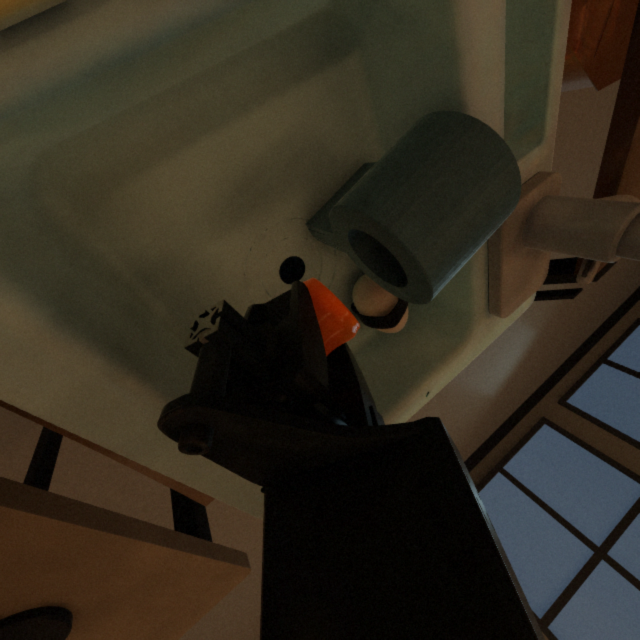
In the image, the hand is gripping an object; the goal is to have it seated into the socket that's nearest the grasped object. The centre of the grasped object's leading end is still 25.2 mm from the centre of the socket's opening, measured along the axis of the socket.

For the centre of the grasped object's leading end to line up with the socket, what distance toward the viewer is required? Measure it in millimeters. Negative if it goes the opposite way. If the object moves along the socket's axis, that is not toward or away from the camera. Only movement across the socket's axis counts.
-1.5
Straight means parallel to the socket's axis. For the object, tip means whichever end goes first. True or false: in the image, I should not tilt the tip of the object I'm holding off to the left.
False
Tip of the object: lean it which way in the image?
Left
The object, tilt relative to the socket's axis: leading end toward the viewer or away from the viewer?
toward
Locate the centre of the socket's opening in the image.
(376,259)
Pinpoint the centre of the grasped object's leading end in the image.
(337,300)
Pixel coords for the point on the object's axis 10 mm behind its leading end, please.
(321,316)
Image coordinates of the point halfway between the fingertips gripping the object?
(305,324)
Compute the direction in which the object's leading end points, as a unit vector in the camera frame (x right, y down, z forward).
[0.71, -0.70, 0.00]
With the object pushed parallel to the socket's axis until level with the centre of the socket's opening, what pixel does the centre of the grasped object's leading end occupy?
(377,258)
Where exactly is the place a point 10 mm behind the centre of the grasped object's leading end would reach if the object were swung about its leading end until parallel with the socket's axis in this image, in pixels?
(322,317)
